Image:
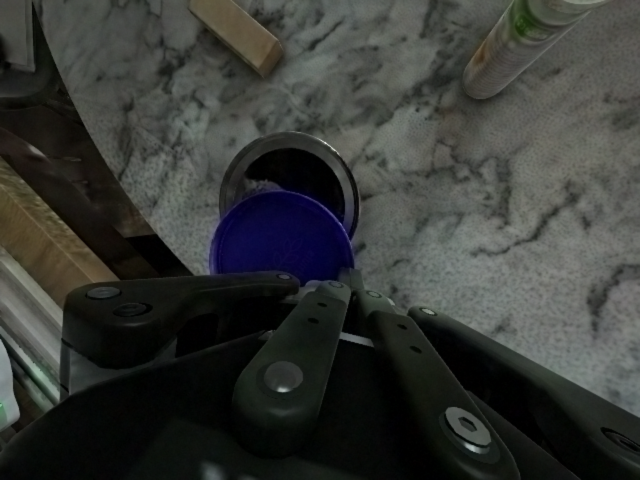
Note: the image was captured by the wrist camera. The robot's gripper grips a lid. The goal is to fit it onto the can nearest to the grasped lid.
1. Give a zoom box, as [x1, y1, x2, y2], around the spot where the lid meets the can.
[140, 100, 510, 470]
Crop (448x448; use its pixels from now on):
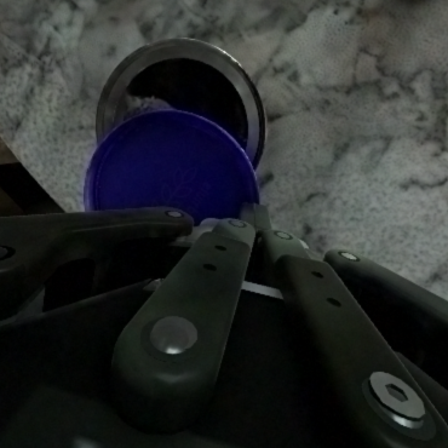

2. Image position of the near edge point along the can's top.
(260, 96)

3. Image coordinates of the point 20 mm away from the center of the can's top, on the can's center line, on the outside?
(159, 131)

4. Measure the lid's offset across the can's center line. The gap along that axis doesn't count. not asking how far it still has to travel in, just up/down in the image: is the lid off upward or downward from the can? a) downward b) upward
a

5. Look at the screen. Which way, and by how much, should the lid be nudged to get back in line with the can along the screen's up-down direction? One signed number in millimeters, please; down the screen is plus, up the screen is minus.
-31.3 mm

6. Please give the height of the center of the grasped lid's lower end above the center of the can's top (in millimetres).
1.7 mm

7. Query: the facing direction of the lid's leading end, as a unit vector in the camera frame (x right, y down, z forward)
[0.20, -0.11, 0.97]

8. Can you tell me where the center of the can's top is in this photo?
(175, 130)

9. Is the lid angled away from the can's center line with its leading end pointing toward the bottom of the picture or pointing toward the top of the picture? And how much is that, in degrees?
Down, 2°

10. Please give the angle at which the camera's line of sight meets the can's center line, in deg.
19°

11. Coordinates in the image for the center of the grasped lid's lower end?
(172, 200)

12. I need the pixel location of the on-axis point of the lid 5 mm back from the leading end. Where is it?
(169, 202)

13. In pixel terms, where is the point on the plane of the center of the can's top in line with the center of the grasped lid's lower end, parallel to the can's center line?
(173, 199)

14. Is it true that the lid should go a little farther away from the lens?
No
